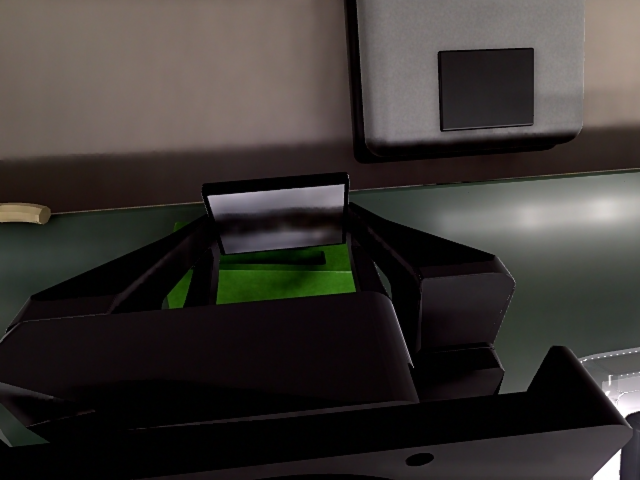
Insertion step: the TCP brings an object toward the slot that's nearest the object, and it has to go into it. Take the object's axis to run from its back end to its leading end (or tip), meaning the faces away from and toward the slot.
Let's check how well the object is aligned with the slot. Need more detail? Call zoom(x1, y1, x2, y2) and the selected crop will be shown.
zoom(90, 70, 370, 350)
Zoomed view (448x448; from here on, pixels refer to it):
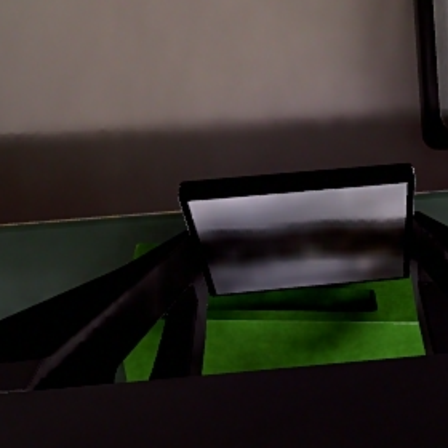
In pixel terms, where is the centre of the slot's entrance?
(273, 298)
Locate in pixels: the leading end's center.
(310, 281)
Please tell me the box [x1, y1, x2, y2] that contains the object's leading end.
[209, 264, 410, 298]
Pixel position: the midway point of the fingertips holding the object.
(306, 242)
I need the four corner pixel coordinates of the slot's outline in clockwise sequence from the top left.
(166, 284), (374, 289), (378, 312), (161, 308)
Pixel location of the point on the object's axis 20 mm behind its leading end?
(303, 224)
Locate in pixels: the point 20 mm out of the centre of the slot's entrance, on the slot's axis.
(275, 237)
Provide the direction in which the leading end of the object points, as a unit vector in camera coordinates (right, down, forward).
[0.02, 0.67, 0.74]
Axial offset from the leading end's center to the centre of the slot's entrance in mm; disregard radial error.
5.0 mm
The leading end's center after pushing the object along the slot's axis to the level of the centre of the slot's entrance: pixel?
(309, 295)
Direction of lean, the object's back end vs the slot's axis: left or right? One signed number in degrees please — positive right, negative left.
-8.6
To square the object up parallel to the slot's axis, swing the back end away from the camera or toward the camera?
away
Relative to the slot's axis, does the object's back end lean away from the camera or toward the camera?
toward
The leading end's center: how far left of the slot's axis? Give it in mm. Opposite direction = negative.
-9.2
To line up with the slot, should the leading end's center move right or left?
left
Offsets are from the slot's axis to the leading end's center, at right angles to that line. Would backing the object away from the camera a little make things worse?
Yes
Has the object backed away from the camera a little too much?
Yes
